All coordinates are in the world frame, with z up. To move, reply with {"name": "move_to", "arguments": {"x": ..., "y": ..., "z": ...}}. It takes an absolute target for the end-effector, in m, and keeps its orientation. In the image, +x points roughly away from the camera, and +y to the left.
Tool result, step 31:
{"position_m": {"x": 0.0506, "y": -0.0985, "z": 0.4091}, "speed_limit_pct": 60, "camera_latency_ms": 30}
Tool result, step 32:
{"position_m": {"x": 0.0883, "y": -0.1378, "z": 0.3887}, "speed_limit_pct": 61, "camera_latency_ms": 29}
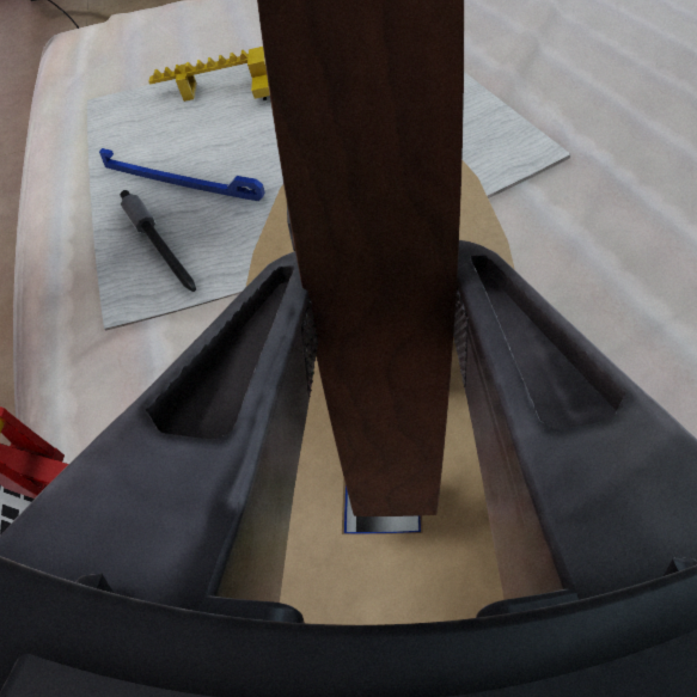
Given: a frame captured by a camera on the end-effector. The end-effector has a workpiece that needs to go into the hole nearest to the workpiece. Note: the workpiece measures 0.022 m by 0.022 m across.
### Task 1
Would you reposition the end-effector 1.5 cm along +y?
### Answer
{"name": "move_to", "arguments": {"x": 0.0883, "y": -0.1228, "z": 0.3887}}
